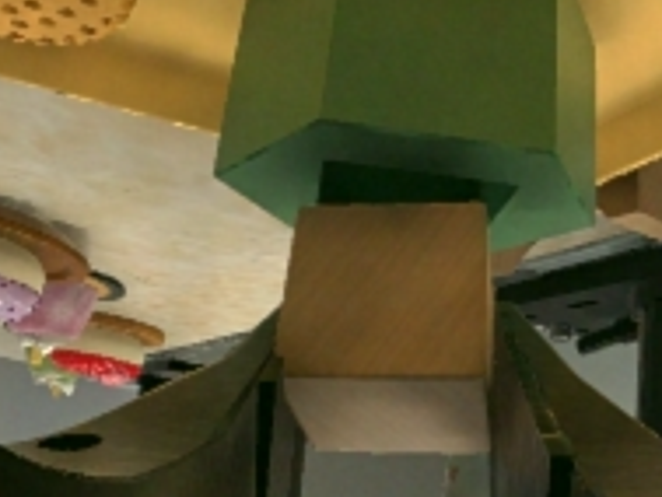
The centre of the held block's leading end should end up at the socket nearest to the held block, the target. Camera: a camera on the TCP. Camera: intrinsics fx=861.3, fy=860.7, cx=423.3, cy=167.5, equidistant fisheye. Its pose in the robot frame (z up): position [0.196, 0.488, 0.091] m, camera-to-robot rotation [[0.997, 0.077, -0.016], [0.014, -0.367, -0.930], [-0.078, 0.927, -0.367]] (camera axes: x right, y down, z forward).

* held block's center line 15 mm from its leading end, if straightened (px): (393,343)
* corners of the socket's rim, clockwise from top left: (322,159), (521,185), (477,239), (313,219)
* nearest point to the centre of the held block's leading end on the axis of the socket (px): (403,262)
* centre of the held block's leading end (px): (401,255)
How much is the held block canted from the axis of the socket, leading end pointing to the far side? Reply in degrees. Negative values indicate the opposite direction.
18
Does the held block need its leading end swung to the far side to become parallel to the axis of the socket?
no
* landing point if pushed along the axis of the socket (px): (406,195)
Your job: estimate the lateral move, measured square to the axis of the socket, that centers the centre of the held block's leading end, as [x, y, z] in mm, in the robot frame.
[0.3, -4.5, 0.0]
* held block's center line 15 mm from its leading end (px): (395,334)
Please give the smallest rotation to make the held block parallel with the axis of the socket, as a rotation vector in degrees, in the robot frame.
[18, -1, 0]
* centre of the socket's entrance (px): (408,204)
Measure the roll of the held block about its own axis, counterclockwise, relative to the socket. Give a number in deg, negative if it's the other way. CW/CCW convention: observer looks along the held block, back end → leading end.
16
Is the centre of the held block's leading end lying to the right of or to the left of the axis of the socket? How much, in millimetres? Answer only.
left, 0.5 mm
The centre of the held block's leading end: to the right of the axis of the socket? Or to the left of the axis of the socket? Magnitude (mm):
left, 0.5 mm
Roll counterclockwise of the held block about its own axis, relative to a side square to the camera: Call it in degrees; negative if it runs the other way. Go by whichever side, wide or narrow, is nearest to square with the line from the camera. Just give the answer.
9
